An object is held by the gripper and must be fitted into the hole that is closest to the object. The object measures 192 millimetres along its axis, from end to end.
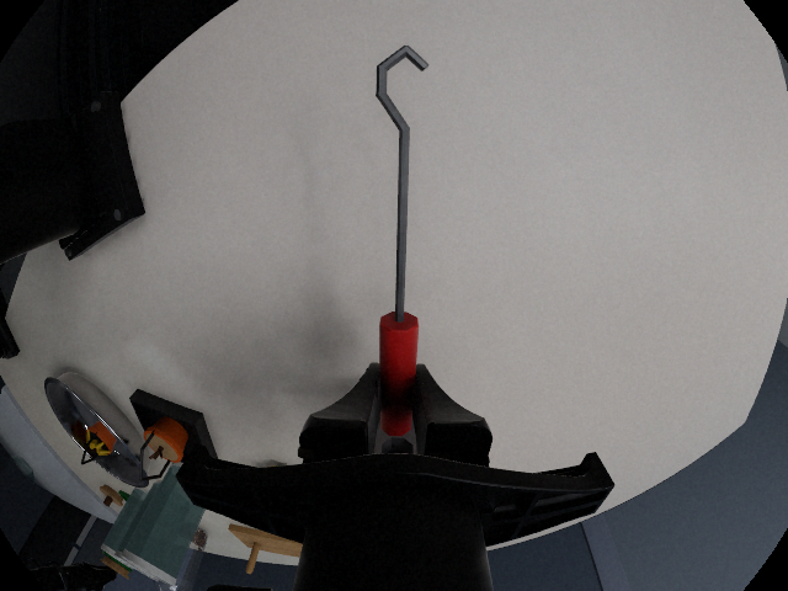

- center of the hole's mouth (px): [397, 449]
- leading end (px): [395, 425]
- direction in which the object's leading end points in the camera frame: [-0.02, 0.90, 0.44]
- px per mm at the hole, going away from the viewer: 1.2
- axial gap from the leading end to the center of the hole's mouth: 20.4 mm
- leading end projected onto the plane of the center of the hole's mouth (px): [394, 446]

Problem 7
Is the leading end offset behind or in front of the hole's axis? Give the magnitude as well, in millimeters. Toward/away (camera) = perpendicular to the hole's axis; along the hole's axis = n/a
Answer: behind, 2.5 mm

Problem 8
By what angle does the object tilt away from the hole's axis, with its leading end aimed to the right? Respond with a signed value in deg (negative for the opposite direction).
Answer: 1

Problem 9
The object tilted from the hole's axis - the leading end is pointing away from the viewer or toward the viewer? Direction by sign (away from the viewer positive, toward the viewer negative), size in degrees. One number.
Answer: 2

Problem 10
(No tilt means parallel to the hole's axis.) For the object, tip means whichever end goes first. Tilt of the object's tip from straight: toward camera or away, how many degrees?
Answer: Away, 2°
